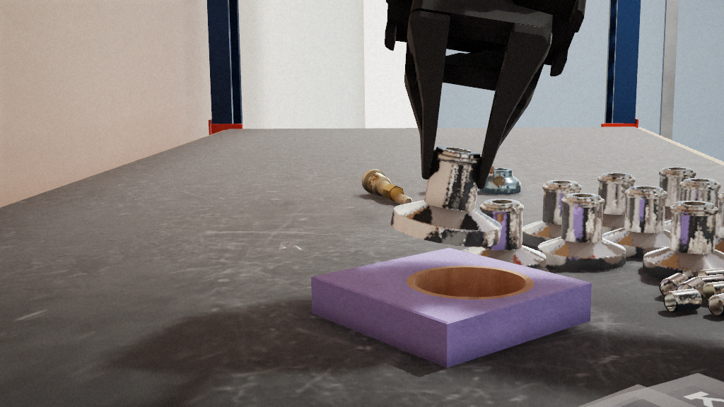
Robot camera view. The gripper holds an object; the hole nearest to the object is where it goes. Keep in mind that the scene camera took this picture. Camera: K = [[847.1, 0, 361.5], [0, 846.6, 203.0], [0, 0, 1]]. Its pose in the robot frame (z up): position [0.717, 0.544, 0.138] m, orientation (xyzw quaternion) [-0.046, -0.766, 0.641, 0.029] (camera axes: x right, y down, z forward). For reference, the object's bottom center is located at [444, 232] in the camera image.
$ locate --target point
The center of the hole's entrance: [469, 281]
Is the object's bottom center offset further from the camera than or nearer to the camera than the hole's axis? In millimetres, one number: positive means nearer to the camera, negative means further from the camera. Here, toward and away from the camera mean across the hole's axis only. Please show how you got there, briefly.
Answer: Bottom at [444, 232], hole at [469, 281]
Gap along the axis ≈ 24.9 mm
Pushed straight in, it lands at [444, 278]
Its miss has a component of 2.0 px further from the camera
Scale that way ≈ 0.51 px/mm
Offset = 2.0 / 0.51 = 3.9 mm
So: -3.9
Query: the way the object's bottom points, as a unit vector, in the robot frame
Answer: [0.16, -0.03, -0.99]
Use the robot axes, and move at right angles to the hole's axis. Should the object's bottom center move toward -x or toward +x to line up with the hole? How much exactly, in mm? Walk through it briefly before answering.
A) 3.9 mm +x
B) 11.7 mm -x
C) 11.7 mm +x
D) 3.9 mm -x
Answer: Move to the right ≈ 12.8 mm, along [-0.98, 0.22, 0.00]
Move further from the camera ≈ -3.9 mm, along [-0.22, -0.98, 0.00]
x: 12.8 × -0.98 + -3.9 × -0.22 = -11.7 mm
So: B
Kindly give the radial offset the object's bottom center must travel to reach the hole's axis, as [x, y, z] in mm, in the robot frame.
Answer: [-11.6, 6.6, 0.0]
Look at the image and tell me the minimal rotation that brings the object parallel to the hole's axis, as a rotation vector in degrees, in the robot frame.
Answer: [2, 9, 0]
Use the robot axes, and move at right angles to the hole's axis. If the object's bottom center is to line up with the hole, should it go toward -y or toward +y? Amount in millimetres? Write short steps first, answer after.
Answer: Move to the right ≈ 12.8 mm, along [-0.98, 0.22, 0.00]
Move further from the camera ≈ -3.9 mm, along [-0.22, -0.98, 0.00]
y: 12.8 × 0.22 + -3.9 × -0.98 = 6.6 mm
So: 6.6 mm +y
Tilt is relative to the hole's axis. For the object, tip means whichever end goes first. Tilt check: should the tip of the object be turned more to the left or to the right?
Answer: right
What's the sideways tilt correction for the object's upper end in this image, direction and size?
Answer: Left, 9°
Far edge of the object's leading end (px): [445, 221]
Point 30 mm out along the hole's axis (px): [470, 224]
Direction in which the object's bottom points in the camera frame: [-0.15, 0.97, 0.19]
